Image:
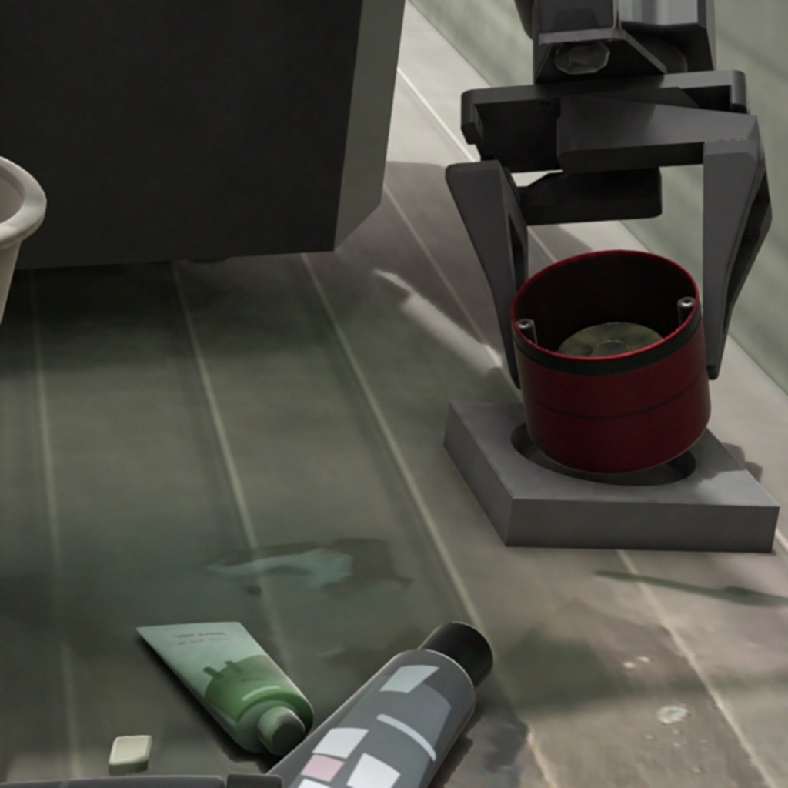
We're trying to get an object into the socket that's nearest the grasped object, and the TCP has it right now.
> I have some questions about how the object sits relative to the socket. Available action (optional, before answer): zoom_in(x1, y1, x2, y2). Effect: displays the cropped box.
zoom_in(428, 230, 788, 590)
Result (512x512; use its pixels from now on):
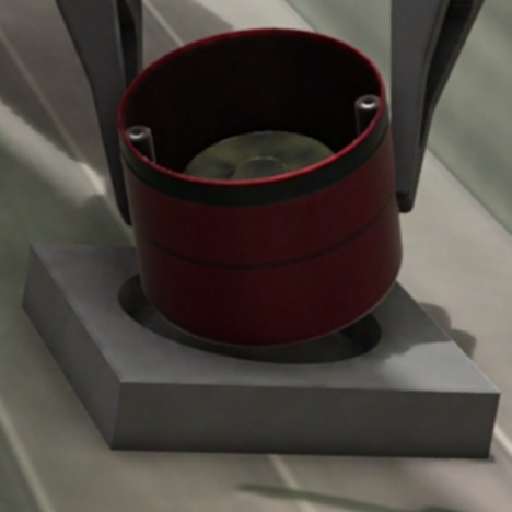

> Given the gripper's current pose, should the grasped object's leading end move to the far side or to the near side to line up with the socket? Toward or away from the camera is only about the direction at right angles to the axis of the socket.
far side

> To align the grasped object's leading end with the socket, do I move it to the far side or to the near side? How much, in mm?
far side, 1.4 mm

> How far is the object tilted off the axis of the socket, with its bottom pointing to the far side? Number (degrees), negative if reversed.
20

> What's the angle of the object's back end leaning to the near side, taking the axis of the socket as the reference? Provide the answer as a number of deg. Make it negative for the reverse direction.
20

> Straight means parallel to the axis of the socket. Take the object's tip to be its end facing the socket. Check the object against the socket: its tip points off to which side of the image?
Right
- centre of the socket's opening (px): (249, 312)
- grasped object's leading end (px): (271, 266)
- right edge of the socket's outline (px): (382, 334)
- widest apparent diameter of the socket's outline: 267 px
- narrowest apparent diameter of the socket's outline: 90 px
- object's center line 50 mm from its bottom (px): (250, 104)
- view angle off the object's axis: 52 deg
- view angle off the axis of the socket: 70 deg
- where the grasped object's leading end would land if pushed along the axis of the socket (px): (263, 317)
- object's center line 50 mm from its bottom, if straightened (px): (302, 77)
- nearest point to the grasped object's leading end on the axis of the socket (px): (257, 262)
